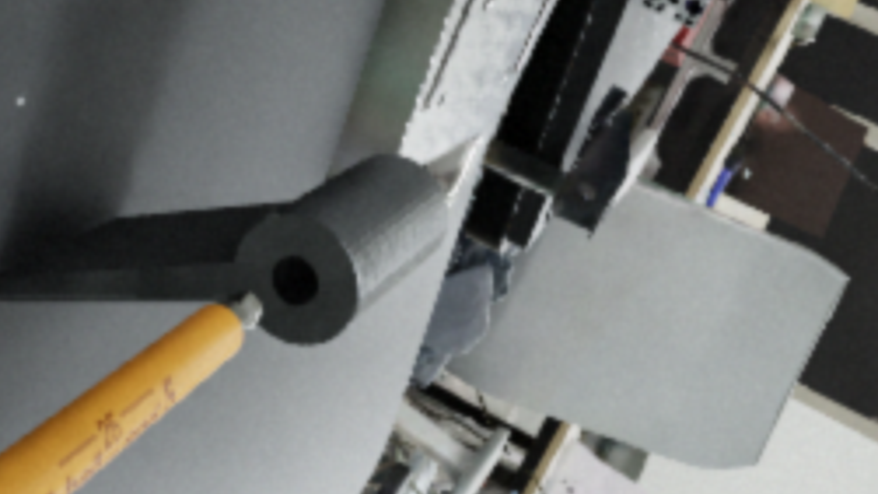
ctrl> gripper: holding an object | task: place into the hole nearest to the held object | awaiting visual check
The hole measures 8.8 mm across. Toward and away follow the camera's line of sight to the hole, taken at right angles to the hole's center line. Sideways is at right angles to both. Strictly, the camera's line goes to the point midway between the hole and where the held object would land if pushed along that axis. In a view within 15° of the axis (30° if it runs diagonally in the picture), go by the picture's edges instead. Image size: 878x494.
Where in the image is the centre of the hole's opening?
[294, 281]
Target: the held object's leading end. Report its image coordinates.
[248, 306]
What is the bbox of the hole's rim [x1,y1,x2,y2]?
[271, 256, 318, 305]
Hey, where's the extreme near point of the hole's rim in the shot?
[313, 268]
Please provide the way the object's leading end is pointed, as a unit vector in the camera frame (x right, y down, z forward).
[0.36, -0.24, 0.90]
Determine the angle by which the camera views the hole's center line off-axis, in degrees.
31.7°
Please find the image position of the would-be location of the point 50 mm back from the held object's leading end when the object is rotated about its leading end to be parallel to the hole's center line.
[42, 450]
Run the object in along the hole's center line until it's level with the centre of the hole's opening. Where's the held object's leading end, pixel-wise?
[326, 250]
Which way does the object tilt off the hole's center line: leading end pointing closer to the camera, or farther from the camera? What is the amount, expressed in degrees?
Farther, 7.0°
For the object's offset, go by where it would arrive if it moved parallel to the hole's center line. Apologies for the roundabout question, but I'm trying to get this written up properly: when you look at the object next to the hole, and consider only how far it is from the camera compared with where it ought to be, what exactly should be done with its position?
Move it farther from the camera
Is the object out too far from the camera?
No
